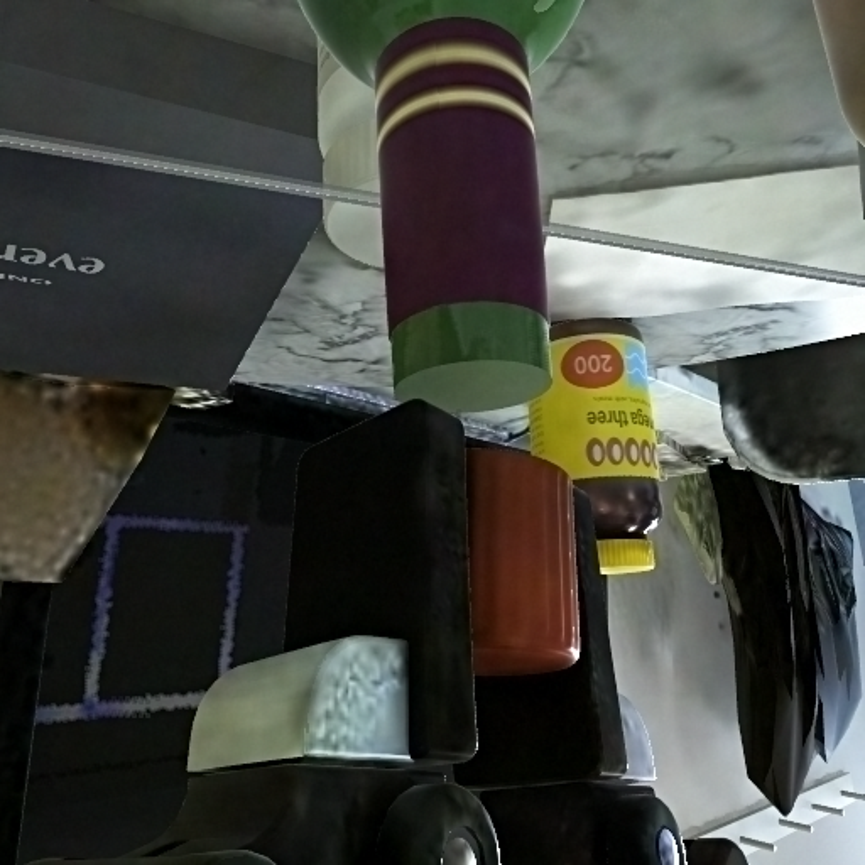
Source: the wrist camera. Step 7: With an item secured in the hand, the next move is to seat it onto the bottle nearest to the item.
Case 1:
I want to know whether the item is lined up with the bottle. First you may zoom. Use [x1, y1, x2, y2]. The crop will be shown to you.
[230, 270, 690, 730]
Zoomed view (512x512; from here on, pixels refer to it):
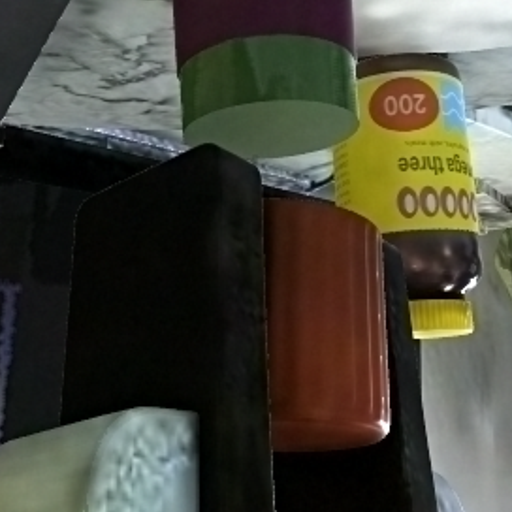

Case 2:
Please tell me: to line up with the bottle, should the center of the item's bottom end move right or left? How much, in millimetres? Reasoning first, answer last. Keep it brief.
Leading end at (275, 239), bottle at (271, 133)
Gap along the axis ≈ 12.3 mm
Pushed straight on, it lands at (268, 137)
Its miss has a component of 2.6 px left
Scale that way ≈ 8.57 px/mm
Offset = 2.6 / 8.57 = 0.3 mm
Final answer: Right, 0.3 mm

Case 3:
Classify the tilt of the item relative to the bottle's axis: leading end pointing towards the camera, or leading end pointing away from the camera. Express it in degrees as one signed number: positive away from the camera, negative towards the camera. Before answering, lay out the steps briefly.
If it were straight, the item would be seen about 78° from end-on
It's seen about 68° from end-on
Its back end leans 78 - 68 = 10° towards the camera, so its leading end points away from the camera
Final answer: 10

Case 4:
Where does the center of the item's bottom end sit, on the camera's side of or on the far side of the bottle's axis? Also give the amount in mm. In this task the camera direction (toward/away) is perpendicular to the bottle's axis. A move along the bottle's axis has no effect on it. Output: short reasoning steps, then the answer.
Leading end at (275, 239), bottle at (271, 133)
Gap along the axis ≈ 12.3 mm
Pushed straight on, it lands at (268, 137)
Its miss has a component of 4.2 px away from the camera
Scale that way ≈ 2.77 px/mm
Offset = 4.2 / 2.77 = 1.5 mm
Final answer: Far side, 1.5 mm

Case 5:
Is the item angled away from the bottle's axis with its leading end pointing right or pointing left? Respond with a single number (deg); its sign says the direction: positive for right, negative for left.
4
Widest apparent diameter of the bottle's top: 179 px
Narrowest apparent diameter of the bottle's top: 58 px
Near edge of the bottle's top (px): (269, 100)
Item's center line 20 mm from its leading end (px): (273, 419)
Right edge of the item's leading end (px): (381, 240)
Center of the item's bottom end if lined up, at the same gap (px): (277, 236)
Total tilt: 11 degrees
